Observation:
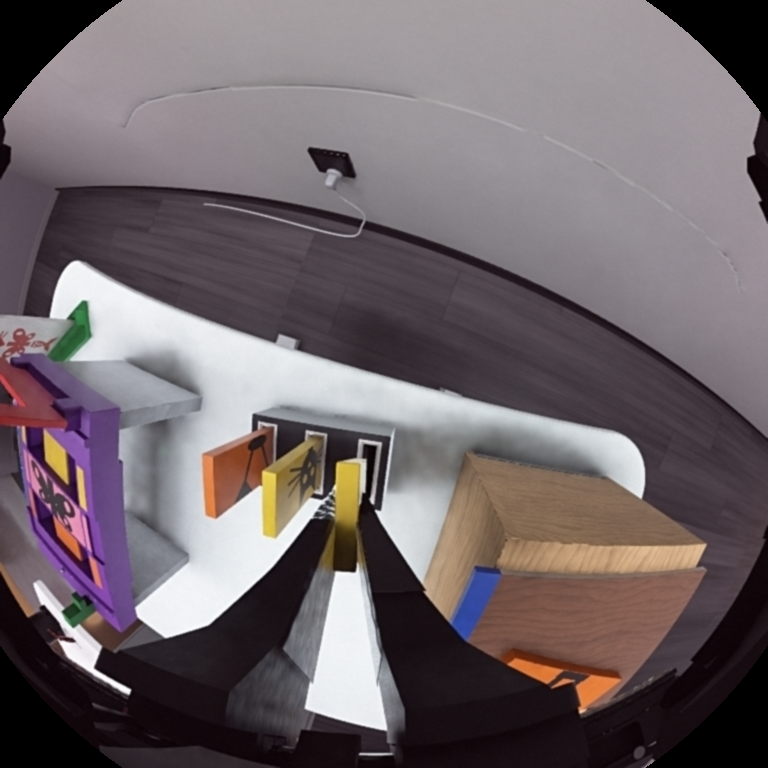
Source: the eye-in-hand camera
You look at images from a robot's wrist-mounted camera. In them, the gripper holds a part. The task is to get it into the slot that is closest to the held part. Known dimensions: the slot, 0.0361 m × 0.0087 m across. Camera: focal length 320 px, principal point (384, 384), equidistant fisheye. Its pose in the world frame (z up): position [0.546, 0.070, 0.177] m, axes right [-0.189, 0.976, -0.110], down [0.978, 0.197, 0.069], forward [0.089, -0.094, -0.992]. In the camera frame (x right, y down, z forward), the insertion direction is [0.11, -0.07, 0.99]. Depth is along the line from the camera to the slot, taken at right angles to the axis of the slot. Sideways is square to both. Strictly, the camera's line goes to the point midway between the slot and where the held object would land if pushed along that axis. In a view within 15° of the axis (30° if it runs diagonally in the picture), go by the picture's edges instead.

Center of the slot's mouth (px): (366, 472)
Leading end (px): (359, 487)
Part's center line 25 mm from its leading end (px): (357, 492)
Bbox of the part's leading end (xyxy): [351, 458, 366, 516]
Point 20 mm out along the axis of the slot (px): (360, 484)
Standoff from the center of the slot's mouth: 16 mm
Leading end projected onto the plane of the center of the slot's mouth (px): (363, 478)

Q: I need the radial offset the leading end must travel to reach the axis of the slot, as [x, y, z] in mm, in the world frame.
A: [-4.2, 1.0, 0.0]

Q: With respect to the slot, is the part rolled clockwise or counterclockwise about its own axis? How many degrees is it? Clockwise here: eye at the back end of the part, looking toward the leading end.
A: 5° counterclockwise

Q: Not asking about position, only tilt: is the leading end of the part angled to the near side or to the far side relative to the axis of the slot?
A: Far side

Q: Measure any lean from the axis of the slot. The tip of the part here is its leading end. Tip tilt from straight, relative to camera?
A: 19° away from the camera.

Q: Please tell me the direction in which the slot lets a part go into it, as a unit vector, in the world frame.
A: [0.00, 0.00, -1.00]

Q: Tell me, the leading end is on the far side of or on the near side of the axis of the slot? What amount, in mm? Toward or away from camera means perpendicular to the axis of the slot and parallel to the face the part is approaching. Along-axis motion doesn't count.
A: 4 mm to the far side

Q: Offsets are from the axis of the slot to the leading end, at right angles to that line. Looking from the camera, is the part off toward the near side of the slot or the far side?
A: Far side

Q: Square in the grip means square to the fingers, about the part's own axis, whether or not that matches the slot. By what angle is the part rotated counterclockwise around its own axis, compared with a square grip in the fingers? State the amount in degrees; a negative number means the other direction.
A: -2

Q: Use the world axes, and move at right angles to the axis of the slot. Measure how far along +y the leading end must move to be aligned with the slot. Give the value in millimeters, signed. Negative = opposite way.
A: 1
